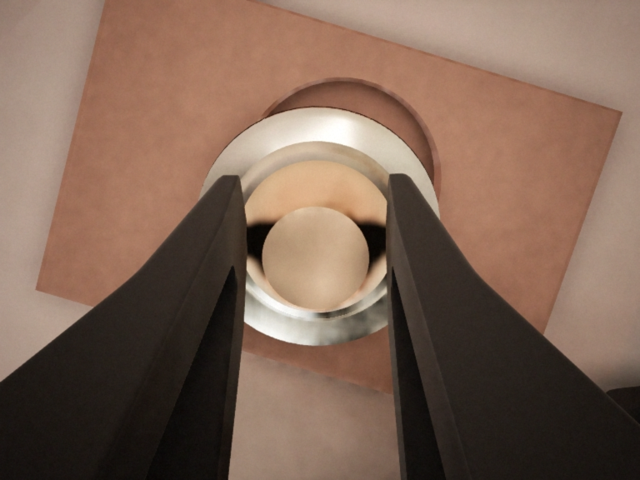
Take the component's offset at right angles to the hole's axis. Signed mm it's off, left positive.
4.3 mm

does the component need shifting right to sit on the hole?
yes

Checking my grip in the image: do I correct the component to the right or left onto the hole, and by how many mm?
Right, 4.3 mm

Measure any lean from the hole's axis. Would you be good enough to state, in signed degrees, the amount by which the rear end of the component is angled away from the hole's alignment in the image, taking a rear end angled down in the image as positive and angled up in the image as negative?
+6°

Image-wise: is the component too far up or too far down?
Too far down

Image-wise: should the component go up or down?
Up

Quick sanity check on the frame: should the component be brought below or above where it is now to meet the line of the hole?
Above
